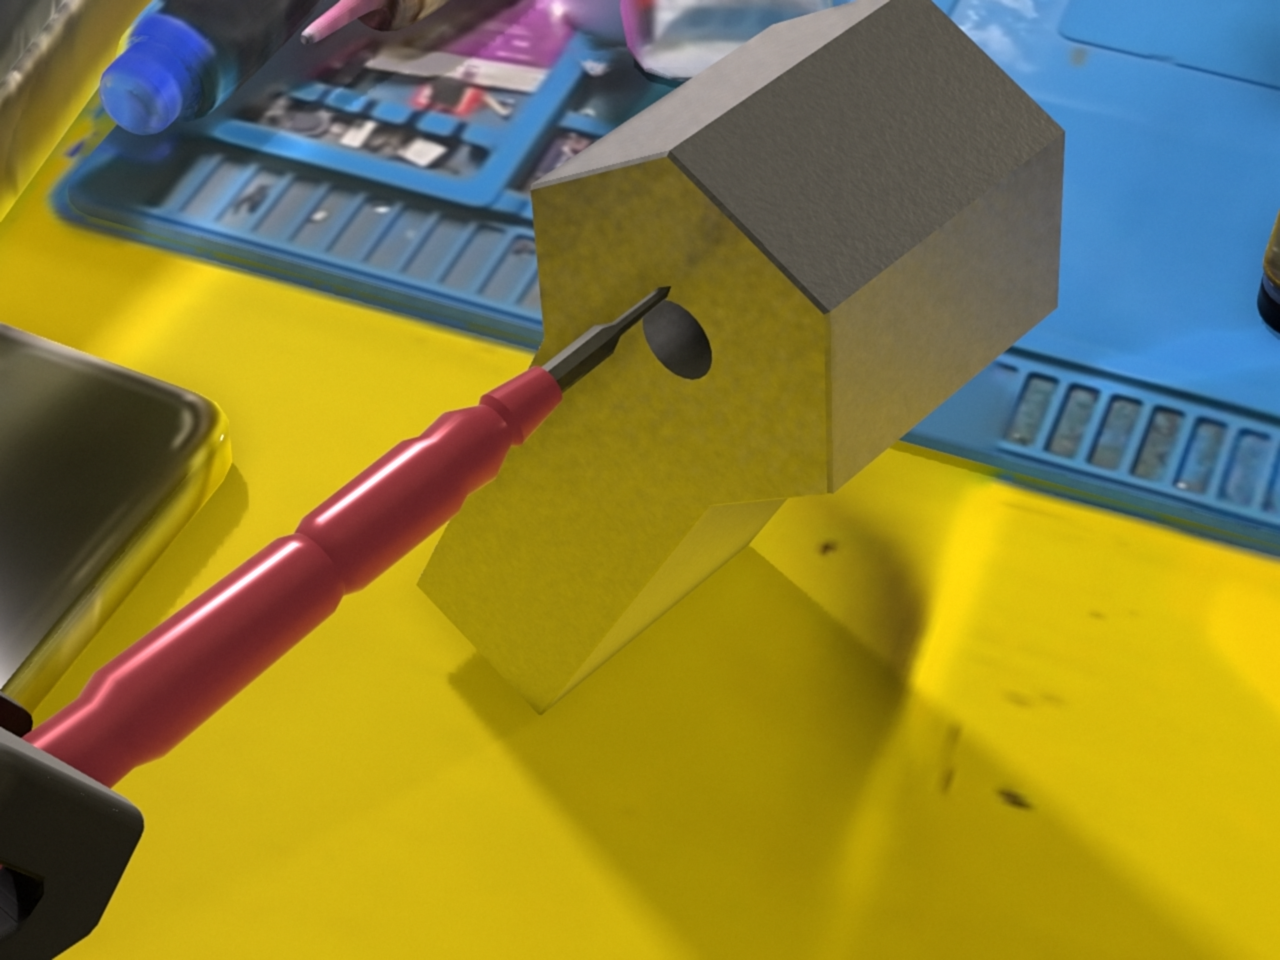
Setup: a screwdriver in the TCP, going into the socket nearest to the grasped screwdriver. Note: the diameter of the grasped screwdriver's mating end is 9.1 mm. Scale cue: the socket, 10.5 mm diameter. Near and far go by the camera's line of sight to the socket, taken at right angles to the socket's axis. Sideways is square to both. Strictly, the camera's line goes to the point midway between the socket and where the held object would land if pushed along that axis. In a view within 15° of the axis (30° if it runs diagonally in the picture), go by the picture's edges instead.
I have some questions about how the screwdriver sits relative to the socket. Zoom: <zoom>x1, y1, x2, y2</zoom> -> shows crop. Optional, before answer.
<zoom>420, 90, 780, 450</zoom>
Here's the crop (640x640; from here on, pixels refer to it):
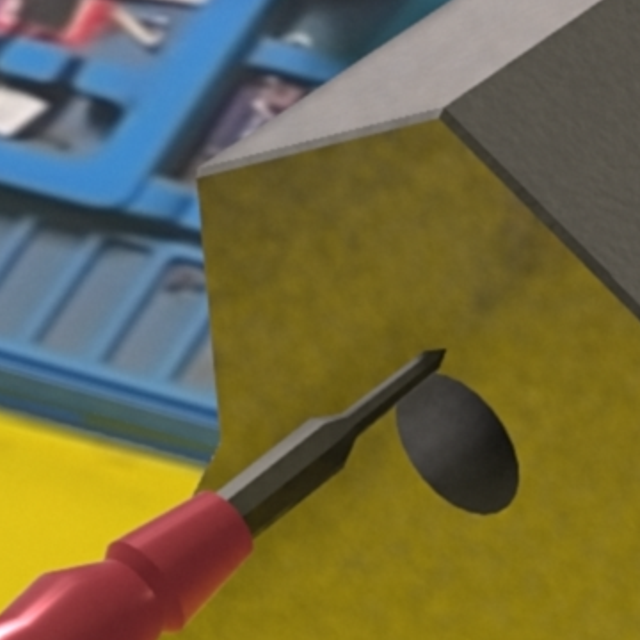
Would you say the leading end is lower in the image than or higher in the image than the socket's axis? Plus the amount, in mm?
higher, 5.4 mm
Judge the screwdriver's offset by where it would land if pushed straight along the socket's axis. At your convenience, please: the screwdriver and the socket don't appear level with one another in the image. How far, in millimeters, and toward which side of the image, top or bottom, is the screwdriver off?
Toward the top, 5.4 mm
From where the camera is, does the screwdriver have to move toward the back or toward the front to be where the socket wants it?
back
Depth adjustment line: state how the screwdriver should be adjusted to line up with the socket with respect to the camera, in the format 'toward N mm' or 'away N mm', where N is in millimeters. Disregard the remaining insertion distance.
away 7.2 mm
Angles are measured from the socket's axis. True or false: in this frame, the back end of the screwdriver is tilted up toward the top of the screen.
False
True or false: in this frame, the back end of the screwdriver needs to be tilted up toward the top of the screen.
True
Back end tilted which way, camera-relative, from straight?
Away from the camera.
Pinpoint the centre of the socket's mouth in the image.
[456, 444]
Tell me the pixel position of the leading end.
[447, 348]
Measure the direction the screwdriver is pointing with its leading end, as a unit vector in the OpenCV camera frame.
[0.70, -0.58, 0.42]
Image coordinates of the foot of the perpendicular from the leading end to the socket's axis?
[442, 455]
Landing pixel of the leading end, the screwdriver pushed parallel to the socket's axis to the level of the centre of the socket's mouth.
[462, 337]
